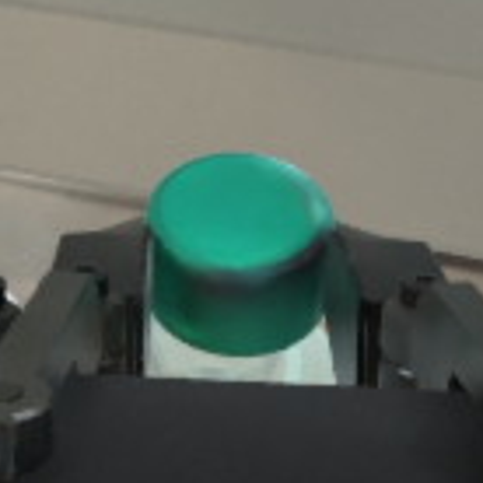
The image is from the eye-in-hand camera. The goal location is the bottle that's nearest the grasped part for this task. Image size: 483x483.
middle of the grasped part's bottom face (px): (235, 286)
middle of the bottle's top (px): (211, 314)
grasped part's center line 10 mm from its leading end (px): (238, 243)
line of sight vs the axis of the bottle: 27 deg
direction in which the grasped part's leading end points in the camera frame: [0.01, 0.81, 0.58]
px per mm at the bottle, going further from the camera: 5.4
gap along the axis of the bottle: 6 mm
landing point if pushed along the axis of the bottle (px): (234, 303)
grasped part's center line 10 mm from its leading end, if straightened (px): (236, 256)

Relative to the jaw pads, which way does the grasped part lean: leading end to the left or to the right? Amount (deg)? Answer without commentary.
1 deg left

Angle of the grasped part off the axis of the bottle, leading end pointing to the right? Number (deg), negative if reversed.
-1

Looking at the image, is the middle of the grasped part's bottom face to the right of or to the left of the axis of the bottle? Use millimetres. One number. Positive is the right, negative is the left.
+4

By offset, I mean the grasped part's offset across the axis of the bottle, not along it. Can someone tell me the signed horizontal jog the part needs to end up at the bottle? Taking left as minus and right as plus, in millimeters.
-4 mm

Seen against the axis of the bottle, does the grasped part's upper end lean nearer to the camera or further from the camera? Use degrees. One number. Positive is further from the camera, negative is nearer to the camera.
+15

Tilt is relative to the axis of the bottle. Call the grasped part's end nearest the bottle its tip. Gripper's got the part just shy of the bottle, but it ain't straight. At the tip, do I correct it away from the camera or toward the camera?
Away

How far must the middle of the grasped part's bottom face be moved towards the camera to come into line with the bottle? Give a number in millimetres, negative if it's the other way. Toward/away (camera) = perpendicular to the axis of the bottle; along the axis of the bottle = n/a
+2

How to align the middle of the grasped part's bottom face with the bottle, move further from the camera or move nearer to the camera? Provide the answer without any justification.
nearer
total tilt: 15 deg
